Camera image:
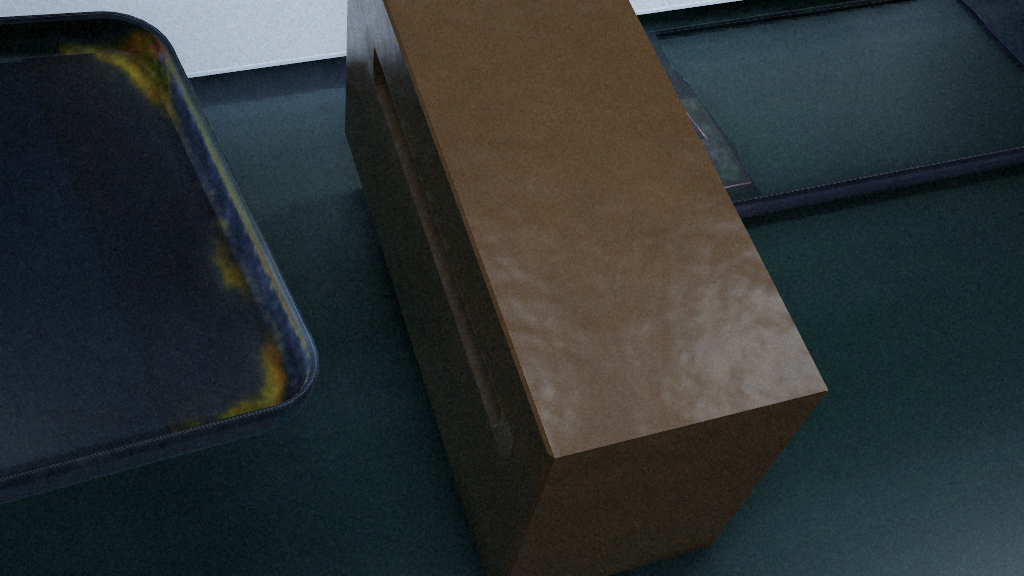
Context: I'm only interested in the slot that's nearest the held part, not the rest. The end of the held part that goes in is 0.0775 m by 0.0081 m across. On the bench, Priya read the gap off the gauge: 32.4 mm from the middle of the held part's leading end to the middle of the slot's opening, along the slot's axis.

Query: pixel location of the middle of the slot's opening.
(429, 226)
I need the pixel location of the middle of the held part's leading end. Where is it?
(235, 197)
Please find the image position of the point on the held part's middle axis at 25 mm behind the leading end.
(68, 224)
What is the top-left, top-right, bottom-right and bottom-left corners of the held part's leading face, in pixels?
(164, 23), (330, 365), (317, 395), (158, 58)
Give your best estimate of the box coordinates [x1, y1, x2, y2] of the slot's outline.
[372, 45, 501, 435]
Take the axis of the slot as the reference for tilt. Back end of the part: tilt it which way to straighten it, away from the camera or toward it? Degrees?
Away from the camera, 17°
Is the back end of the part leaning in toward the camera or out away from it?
toward
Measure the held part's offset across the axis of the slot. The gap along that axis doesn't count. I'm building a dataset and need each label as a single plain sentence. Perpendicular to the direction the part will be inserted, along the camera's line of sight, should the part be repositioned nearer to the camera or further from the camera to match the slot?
It should be repositioned further from the camera.
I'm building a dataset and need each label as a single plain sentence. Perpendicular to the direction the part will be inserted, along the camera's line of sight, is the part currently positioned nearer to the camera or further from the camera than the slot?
It is positioned nearer to the camera.
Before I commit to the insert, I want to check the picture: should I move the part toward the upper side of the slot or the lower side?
Move it toward the lower side in the picture.
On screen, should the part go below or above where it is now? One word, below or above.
below
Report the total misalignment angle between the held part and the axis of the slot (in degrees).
17 degrees
